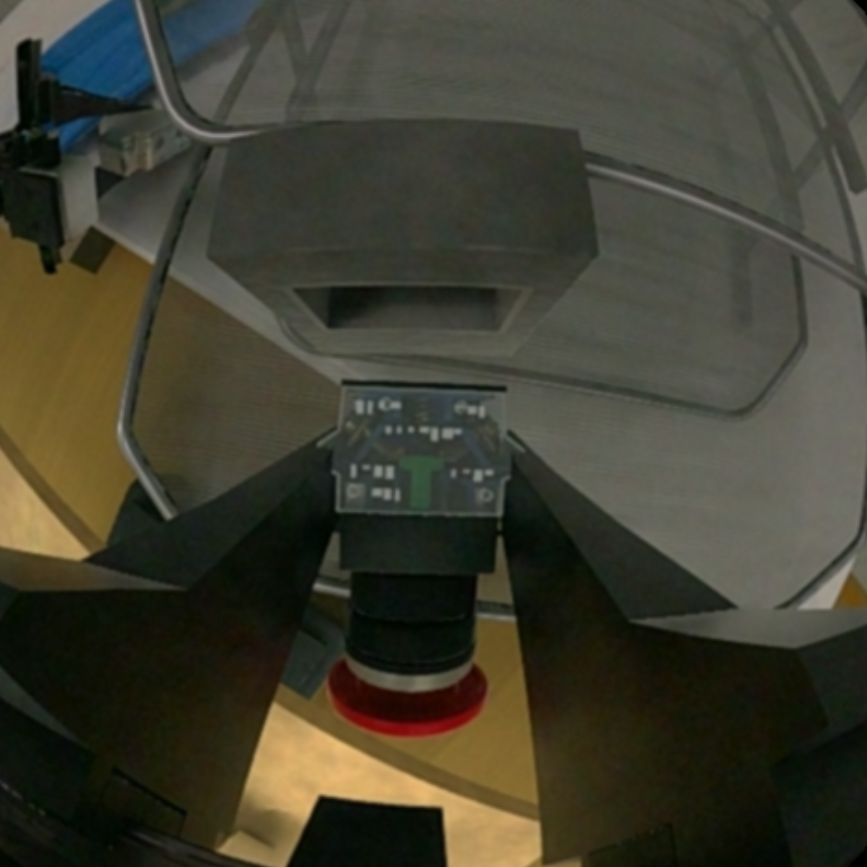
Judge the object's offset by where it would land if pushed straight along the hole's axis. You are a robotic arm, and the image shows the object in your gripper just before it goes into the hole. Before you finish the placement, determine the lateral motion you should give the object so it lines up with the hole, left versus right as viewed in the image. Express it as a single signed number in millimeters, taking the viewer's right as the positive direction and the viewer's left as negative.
-2.8 mm
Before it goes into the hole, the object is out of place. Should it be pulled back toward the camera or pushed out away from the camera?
Pulled back
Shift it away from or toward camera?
Toward
